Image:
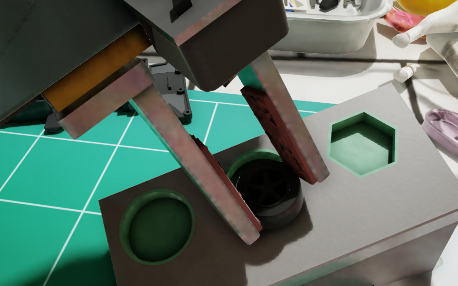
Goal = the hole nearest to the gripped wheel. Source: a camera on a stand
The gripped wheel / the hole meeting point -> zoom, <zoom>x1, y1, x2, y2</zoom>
<zoom>180, 70, 390, 280</zoom>
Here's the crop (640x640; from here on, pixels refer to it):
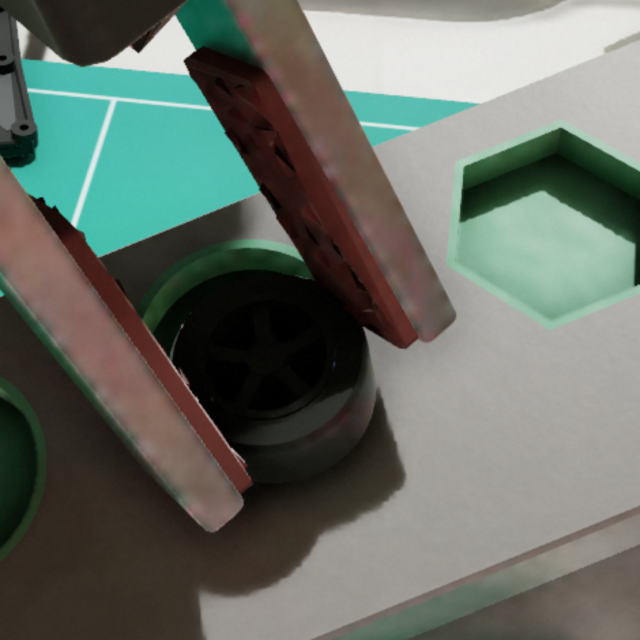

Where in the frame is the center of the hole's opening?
(244, 346)

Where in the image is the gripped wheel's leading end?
(279, 395)

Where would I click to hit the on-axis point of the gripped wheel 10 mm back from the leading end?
(267, 360)

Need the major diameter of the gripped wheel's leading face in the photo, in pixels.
193 px

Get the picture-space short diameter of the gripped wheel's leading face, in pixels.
173 px

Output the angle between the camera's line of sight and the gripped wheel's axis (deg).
27°

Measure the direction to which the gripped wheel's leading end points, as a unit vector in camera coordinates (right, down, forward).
[0.23, 0.53, 0.81]

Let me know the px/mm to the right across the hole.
7.6

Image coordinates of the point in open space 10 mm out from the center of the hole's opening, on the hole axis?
(235, 316)

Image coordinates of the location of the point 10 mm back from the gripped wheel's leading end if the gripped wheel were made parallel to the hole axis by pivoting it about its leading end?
(272, 367)

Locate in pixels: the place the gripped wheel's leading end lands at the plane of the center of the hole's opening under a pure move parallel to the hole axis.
(281, 403)

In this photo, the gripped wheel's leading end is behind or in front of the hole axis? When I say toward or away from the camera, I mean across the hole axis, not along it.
in front

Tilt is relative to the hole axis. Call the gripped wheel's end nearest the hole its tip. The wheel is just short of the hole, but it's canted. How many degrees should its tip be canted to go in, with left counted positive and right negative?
+2°

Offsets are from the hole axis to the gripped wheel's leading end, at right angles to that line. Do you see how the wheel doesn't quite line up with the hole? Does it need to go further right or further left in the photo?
It needs to go further left.

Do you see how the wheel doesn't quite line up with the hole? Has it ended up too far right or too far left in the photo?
It's ended up too far right.

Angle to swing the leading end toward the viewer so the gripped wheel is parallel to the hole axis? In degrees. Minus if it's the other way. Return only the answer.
-6

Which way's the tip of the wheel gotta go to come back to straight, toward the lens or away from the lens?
Away

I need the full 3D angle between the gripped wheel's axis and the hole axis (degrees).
7°
